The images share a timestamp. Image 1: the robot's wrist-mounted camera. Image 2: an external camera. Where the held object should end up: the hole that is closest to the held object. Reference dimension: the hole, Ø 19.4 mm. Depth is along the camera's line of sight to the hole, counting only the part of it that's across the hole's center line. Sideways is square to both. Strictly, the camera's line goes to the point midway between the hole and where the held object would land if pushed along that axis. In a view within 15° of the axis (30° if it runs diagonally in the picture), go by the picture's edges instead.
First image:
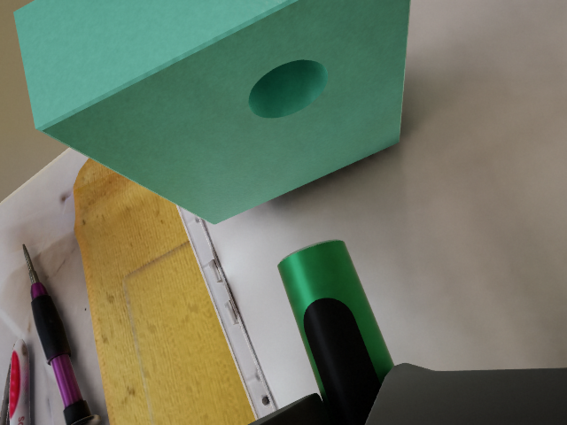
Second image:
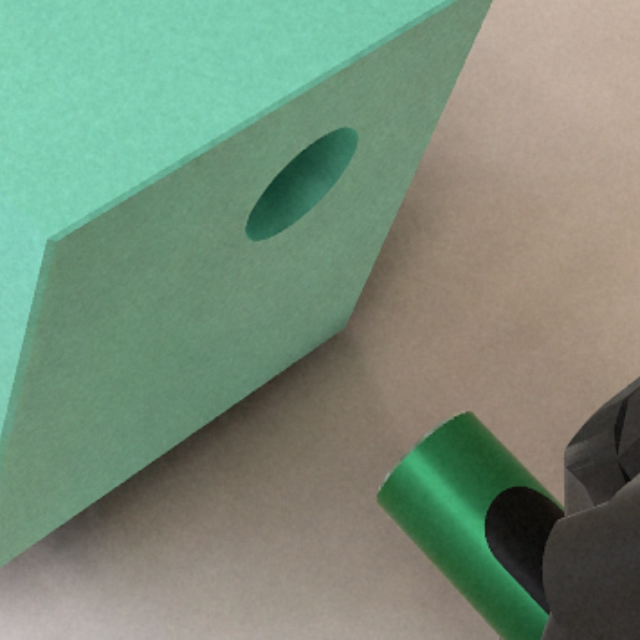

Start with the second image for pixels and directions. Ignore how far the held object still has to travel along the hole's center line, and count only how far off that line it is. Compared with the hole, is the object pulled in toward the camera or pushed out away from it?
Pushed out

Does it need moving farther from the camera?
No.

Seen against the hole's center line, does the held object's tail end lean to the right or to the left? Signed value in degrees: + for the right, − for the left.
-1

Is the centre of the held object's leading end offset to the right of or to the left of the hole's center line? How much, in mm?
13 mm left

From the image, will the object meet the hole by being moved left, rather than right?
No

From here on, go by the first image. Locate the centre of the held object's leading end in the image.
(309, 252)

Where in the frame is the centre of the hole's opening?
(288, 91)

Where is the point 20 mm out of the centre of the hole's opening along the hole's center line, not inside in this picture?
(321, 165)

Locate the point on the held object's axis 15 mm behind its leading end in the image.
(334, 317)

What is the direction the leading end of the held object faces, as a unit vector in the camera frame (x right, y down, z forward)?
[-0.32, -0.89, 0.32]

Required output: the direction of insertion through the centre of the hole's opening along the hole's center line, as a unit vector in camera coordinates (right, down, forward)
[-0.35, -0.88, 0.32]

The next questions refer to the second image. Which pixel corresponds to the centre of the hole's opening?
(302, 184)

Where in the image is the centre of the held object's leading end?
(420, 454)

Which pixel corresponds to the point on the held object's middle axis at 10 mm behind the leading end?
(478, 515)

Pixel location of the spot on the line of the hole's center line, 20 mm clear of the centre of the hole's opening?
(412, 293)

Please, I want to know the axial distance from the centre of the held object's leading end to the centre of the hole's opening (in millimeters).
34

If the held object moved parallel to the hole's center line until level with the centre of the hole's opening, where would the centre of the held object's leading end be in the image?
(231, 259)

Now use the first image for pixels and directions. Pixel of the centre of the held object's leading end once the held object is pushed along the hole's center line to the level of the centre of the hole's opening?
(259, 126)
